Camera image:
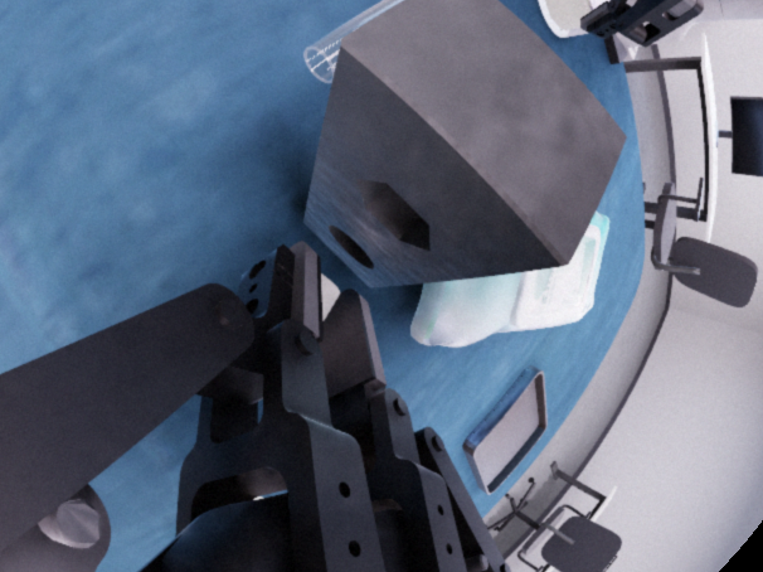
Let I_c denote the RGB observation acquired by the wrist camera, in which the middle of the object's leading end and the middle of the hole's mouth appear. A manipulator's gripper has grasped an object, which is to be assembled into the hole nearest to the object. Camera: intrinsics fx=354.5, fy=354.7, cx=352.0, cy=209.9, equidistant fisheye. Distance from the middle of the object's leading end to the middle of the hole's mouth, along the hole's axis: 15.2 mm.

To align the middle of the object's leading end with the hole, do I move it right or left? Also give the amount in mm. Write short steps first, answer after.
Leading end at (320, 278), hole at (350, 247)
Gap along the axis ≈ 15.2 mm
Pushed straight in, it lands at (352, 245)
Its miss has a component of 0.2 px right
Scale that way ≈ 2.97 px/mm
Offset = 0.2 / 2.97 = 0.1 mm
=> Left, 0.1 mm
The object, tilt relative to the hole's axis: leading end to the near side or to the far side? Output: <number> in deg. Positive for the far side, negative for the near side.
6
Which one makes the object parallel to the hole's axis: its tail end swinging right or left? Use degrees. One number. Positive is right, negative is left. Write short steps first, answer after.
Leading end at (320, 278)
10 mm back along its center line: (302, 303)
If it were straight, that would be at (299, 300)
The difference has a component of 4.3 px right
At about 3.15 px/mm, that's 4.3 / 3.15 = 1.4 mm
Its tail end leans asin(1.4 / 10) = 8° that way, so its leading end points left
=> -8
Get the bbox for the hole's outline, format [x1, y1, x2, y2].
[328, 225, 374, 269]
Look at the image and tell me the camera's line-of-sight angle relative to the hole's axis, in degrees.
78°
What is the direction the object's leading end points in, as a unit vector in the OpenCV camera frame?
[0.56, -0.73, 0.39]
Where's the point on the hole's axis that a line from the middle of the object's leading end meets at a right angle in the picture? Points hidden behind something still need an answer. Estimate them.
(319, 279)
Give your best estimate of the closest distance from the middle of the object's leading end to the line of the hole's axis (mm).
4.3 mm
